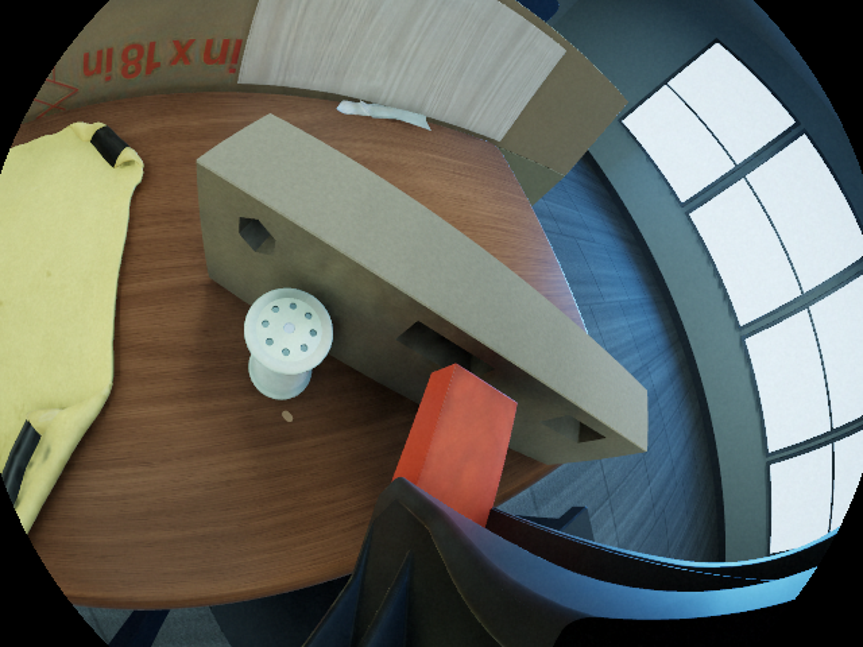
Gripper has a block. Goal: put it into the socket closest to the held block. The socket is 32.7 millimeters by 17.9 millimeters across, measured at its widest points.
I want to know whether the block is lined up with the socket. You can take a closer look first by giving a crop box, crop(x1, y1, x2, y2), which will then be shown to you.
crop(310, 270, 630, 590)
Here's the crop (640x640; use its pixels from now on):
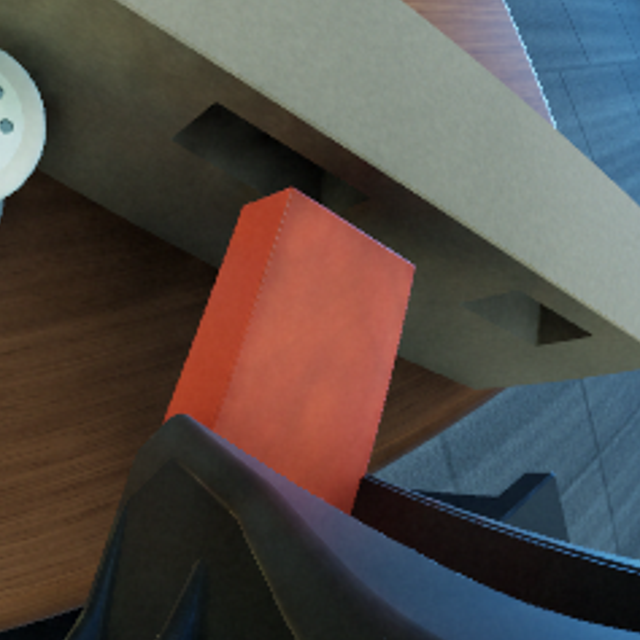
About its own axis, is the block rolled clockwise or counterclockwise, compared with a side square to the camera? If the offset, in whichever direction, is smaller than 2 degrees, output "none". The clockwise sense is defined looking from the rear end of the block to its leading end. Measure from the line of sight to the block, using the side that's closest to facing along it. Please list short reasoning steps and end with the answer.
Across its leading end, its midline runs from (266, 195) to (388, 271)
Square to the camera, that would run from (249, 214) to (413, 257)
So it's rolled about 36° clockwise
So: clockwise
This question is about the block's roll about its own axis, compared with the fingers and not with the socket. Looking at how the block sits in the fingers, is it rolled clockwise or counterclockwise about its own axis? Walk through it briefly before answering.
Across its leading end, its midline runs from (266, 195) to (388, 271)
Square in the fingers, that would run from (260, 197) to (394, 269)
So it's rolled about 7° clockwise
So: clockwise
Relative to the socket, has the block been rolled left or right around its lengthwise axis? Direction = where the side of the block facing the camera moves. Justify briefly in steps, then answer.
Across its leading end, its midline runs from (266, 195) to (388, 271)
Matched to the socket, that would run from (263, 196) to (392, 270)
So it's rolled about 4° right
So: right
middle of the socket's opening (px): (269, 169)
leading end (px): (331, 236)
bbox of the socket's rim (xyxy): [169, 101, 371, 222]
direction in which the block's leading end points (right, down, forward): [0.31, -0.77, 0.56]
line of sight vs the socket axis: 61 degrees
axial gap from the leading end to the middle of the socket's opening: 9.7 mm
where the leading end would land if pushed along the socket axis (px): (344, 187)
